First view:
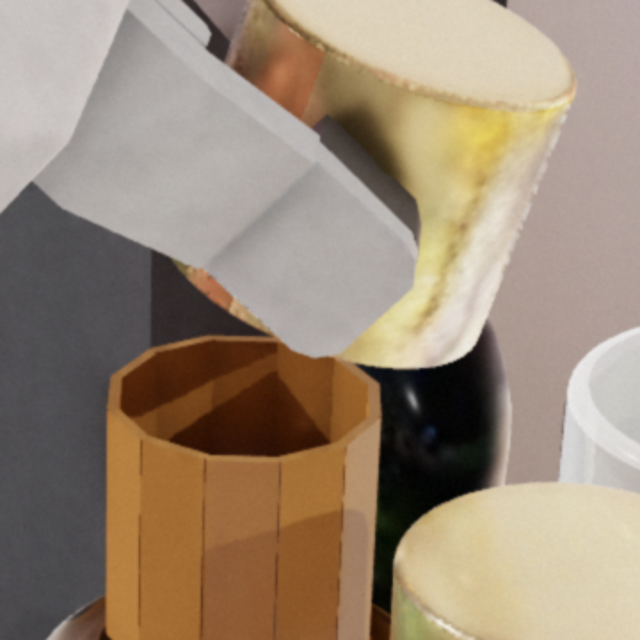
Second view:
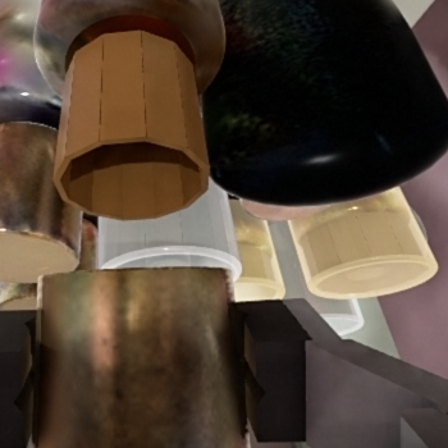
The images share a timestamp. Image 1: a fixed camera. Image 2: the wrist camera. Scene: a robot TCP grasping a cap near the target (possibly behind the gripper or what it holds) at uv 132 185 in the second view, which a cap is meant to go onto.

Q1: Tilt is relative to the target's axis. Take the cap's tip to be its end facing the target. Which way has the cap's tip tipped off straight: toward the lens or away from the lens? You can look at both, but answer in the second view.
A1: Toward the lens, by 17°.
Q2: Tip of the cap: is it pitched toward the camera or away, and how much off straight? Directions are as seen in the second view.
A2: Toward, 17°
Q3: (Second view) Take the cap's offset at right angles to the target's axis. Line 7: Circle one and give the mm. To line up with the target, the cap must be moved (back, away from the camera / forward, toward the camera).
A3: Forward, toward the camera, 9 mm
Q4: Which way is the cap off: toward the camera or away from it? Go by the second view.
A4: Away from the camera, 9 mm.
